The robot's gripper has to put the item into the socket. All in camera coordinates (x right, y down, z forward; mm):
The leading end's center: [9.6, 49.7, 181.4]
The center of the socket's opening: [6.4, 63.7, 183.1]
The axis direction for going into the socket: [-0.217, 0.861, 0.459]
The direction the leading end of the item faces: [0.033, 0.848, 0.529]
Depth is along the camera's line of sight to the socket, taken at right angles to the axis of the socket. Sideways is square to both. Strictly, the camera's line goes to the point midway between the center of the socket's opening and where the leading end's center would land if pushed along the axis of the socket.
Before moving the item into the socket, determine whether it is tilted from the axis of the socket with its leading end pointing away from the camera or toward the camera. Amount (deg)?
Away, 8°
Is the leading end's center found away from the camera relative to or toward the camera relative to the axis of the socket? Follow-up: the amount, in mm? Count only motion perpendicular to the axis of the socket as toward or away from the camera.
Away, 5 mm
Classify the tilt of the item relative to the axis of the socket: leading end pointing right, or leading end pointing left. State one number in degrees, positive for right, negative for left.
13
